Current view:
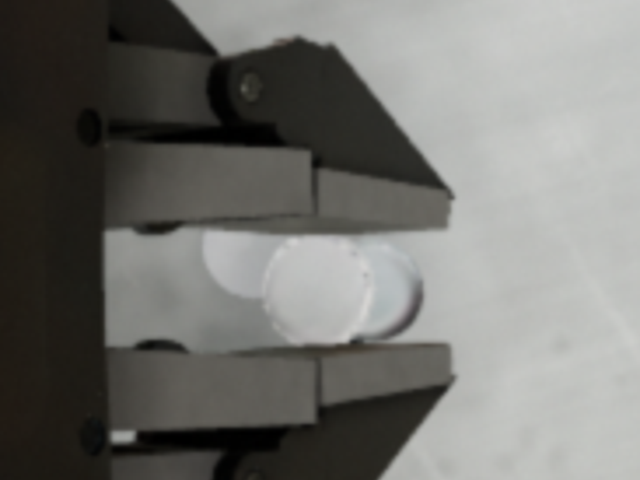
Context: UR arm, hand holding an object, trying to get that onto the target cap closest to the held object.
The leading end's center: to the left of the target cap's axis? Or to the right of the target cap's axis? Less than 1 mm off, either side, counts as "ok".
Left
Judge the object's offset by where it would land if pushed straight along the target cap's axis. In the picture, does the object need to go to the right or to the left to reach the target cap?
It needs to go to the right.
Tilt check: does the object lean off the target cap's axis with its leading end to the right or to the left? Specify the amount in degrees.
Unclear from this view: somewhere between 19° left and 12° right. I'd look again from closer, or from another side.
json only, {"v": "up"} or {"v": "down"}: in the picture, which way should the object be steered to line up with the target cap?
{"v": "down"}
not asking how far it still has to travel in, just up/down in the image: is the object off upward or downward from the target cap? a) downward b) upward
b
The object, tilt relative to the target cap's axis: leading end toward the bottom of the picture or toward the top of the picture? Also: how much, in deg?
Can't tell exactly from this view: somewhere between 1° down and 32° down. I'd look again from closer, or from another side.
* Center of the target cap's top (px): [372, 293]
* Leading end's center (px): [320, 290]
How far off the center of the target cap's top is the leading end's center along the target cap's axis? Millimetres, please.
Unclear from nearly end-on: probably 5 to 26 mm. A look from the side would help.
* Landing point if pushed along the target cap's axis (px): [326, 265]
